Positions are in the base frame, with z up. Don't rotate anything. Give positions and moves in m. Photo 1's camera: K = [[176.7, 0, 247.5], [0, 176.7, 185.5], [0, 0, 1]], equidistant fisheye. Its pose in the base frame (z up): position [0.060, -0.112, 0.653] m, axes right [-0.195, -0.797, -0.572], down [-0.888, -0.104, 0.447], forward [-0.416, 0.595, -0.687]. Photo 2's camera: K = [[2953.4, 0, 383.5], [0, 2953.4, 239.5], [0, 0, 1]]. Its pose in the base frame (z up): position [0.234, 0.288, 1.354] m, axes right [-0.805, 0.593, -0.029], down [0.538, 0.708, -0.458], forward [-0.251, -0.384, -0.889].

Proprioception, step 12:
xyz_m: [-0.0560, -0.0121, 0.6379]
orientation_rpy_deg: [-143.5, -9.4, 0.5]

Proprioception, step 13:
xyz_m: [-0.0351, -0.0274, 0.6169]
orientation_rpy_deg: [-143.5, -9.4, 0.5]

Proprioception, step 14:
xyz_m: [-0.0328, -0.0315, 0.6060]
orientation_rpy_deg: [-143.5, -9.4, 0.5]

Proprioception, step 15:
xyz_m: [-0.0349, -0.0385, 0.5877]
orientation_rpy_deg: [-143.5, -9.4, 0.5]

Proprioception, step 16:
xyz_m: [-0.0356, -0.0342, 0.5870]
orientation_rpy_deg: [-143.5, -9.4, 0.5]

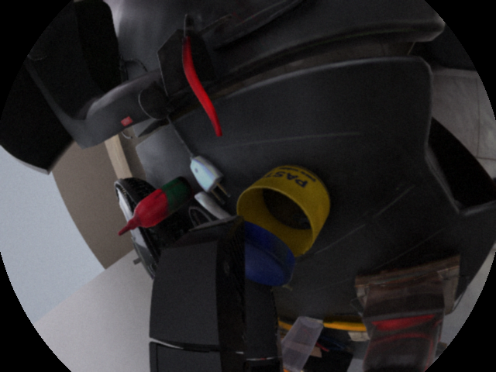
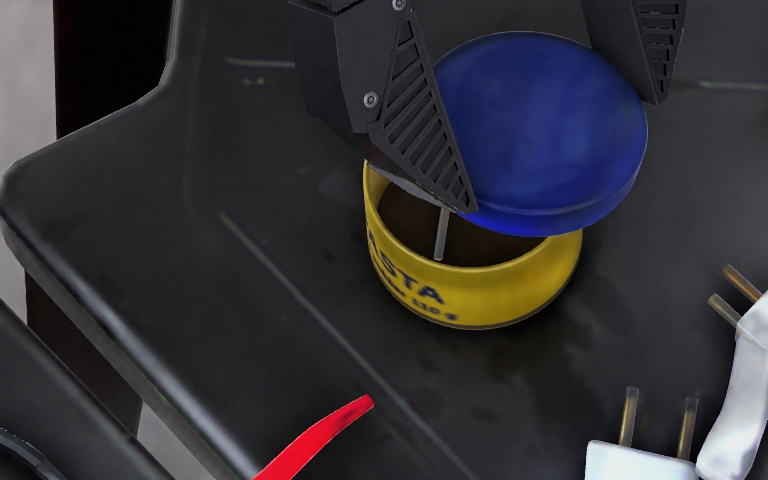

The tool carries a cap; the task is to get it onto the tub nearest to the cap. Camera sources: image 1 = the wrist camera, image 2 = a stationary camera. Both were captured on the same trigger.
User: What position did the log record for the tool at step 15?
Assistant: [-0.0349, -0.0385, 0.5877]
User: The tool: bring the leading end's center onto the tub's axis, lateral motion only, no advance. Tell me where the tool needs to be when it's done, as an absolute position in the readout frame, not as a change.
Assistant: [-0.0220, -0.0435, 0.5870]
